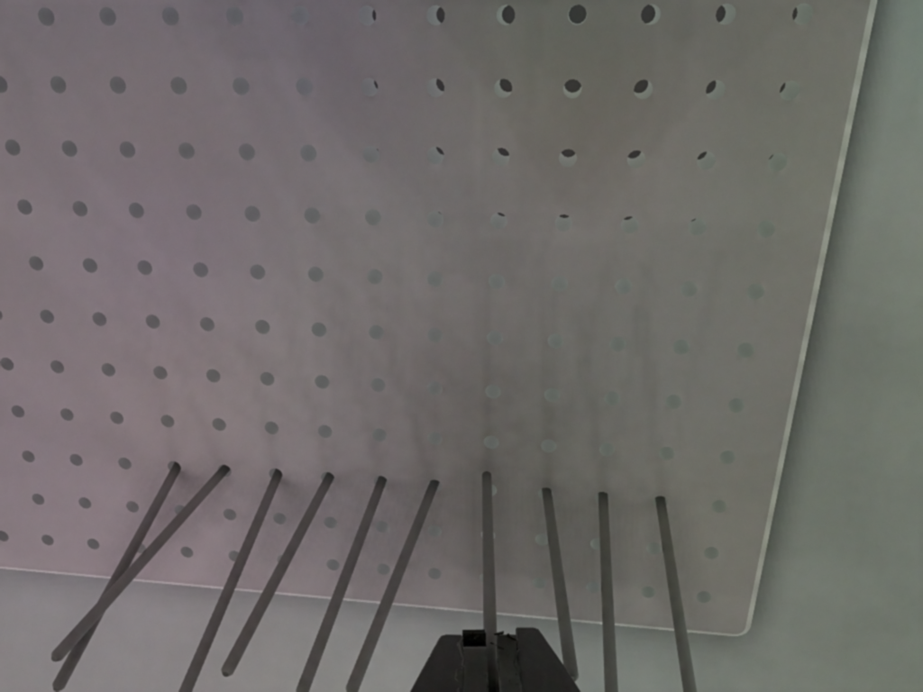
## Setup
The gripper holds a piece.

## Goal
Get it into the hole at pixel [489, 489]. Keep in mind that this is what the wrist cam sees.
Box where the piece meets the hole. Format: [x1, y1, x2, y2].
[390, 420, 580, 610]
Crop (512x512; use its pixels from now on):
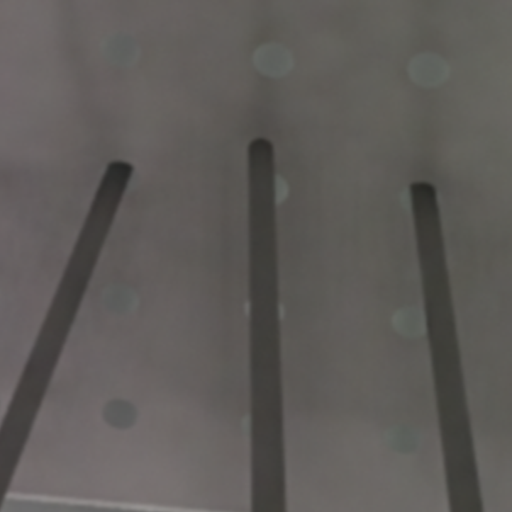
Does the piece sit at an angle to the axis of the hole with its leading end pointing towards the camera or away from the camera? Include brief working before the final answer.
Leading end at [260, 145]
30 mm back along its center line: [266, 416]
If it were straight, that would be at [198, 452]
The difference has a component of 45.2 px towards the camera
At about 15.3 px/mm, that's 45.2 / 15.3 = 3.0 mm
Its rear end leans asin(3.0 / 30) = 6° that way, so its leading end points away from the camera
Answer: away
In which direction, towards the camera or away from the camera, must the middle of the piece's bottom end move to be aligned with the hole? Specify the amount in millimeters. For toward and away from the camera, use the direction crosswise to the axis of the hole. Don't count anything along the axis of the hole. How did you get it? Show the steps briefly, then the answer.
Leading end at [260, 145], hole at [268, 188]
Gap along the axis ≈ 0.8 mm
Pushed straight in, it lands at [261, 138]
Its miss has a component of 47.2 px towards the camera
Scale that way ≈ 12.9 px/mm
Offset = 47.2 / 12.9 = 3.7 mm
Answer: 3.7 mm away
